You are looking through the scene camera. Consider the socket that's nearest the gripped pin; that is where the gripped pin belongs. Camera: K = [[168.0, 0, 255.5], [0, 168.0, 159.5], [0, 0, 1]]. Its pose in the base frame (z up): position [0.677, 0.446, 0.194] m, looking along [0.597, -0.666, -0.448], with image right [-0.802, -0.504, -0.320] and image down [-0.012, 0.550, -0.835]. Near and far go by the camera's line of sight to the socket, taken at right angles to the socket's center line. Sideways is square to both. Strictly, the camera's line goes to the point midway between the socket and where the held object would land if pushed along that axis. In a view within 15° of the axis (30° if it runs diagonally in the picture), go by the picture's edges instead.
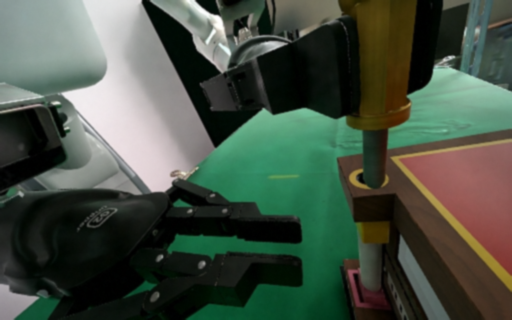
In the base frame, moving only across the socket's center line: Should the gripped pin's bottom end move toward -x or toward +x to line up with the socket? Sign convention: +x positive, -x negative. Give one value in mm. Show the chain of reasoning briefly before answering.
Move to the right ≈ -1.8 mm, along [-1.00, -0.05, 0.00]
Move further from the camera ≈ 9.7 mm, along [0.05, -1.00, 0.00]
x: -1.8 × -1.0 + 9.7 × 0.05 = 2.3 mm
Answer: 2.3
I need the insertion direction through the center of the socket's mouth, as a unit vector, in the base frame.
[0.00, 0.00, -1.00]
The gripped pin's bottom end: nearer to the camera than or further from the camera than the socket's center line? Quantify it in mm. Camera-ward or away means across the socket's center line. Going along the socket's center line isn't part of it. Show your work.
Leading end at (373, 185), socket at (367, 177)
Gap along the axis ≈ 4.6 mm
Pushed straight in, it lands at (373, 195)
Its miss has a component of 17.0 px nearer to the camera
Scale that way ≈ 1.76 px/mm
Offset = 17.0 / 1.76 = 9.7 mm
Answer: 9.7 mm nearer
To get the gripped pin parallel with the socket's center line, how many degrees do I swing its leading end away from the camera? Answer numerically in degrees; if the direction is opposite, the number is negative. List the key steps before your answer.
If it were straight, the gripped pin would be seen about 50° from end-on
It's seen about 48° from end-on
Its rear end leans 50 - 48 = 2° nearer to the camera, so its leading end points further from the camera
Answer: -2
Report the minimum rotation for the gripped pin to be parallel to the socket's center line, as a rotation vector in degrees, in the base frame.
[1, 1, 0]
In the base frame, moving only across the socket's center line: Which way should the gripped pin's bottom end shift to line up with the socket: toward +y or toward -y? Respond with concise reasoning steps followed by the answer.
Move to the right ≈ -1.8 mm, along [-1.00, -0.05, 0.00]
Move further from the camera ≈ 9.7 mm, along [0.05, -1.00, 0.00]
y: -1.8 × -0.05 + 9.7 × -1.0 = -9.6 mm
Answer: -y
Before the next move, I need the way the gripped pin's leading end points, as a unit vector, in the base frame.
[0.02, -0.02, -1.00]
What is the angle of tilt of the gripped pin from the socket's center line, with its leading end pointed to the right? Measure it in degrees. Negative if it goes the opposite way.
-1
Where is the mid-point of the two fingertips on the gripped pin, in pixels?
(387, 59)
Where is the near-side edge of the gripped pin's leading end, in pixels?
(374, 190)
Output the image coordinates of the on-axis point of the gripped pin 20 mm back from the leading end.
(374, 132)
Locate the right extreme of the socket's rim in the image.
(379, 178)
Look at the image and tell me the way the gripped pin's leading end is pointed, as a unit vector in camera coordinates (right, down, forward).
[0.32, 0.82, 0.47]
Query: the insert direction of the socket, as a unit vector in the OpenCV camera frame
[0.32, 0.83, 0.45]
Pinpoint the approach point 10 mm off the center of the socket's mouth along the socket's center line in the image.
(367, 156)
